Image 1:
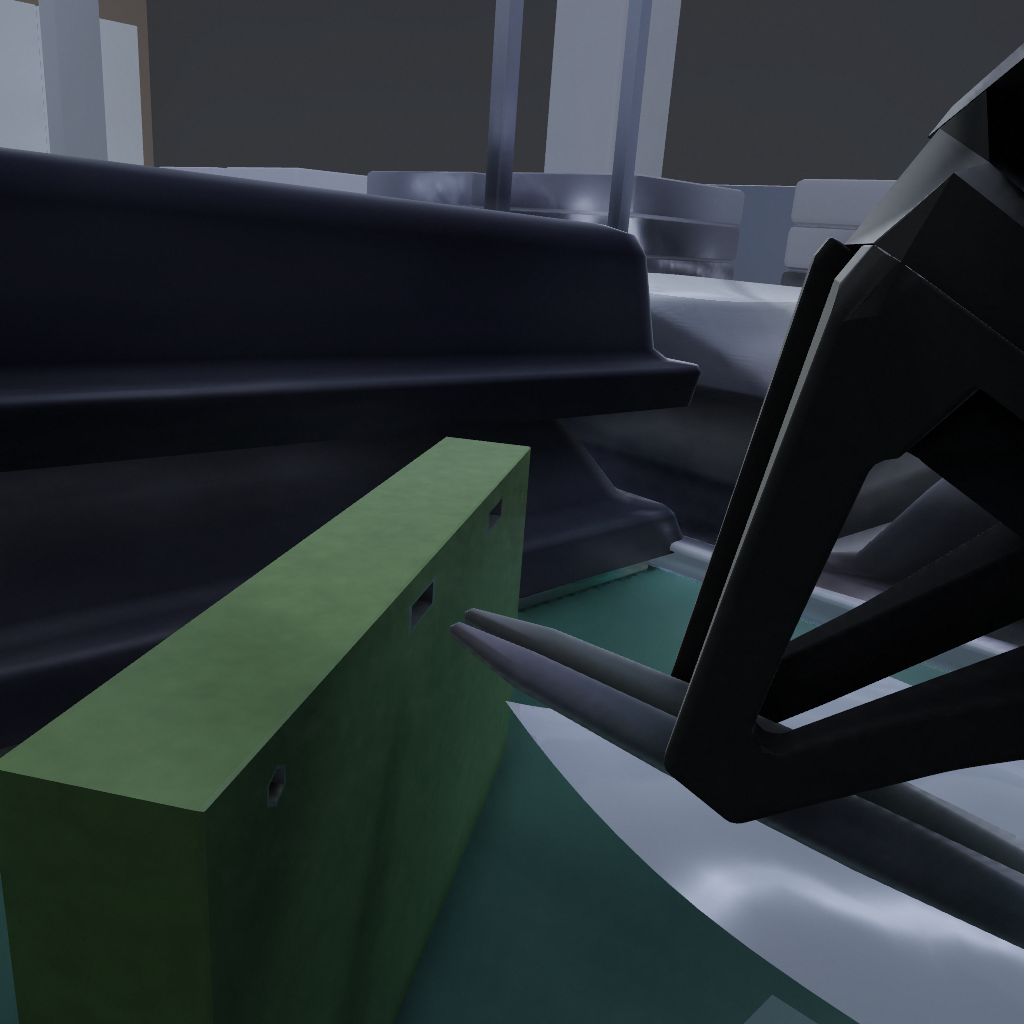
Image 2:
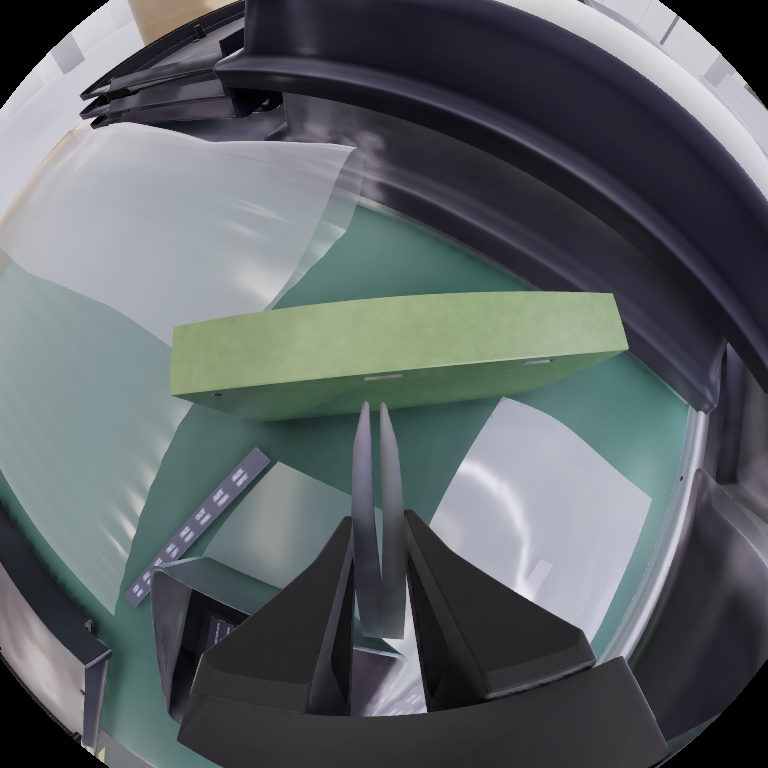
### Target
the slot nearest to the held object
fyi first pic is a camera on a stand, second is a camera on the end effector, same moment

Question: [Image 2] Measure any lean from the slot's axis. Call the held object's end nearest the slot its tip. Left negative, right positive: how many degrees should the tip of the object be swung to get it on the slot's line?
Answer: -5°
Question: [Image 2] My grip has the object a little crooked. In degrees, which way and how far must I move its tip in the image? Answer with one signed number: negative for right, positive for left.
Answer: 5°
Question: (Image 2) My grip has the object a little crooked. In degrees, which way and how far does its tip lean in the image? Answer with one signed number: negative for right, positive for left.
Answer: -5°
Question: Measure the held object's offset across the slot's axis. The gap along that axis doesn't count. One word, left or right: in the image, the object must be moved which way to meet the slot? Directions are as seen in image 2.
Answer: right
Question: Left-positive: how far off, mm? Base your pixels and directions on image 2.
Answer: 3.9 mm
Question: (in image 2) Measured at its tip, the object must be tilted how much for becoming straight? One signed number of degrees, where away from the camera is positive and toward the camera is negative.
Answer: +16°
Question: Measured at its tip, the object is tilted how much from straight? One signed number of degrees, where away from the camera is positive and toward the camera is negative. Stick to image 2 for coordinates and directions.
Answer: -16°
